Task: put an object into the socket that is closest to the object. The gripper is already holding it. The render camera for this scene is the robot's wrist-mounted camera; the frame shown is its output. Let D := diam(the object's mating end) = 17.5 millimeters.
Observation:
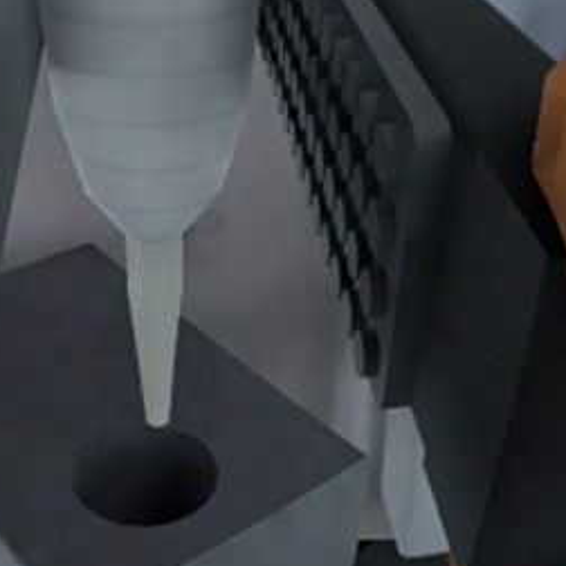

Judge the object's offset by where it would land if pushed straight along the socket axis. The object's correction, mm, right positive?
-1.9 mm
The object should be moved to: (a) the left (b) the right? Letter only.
a
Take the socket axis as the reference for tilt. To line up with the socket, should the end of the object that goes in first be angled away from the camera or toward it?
away
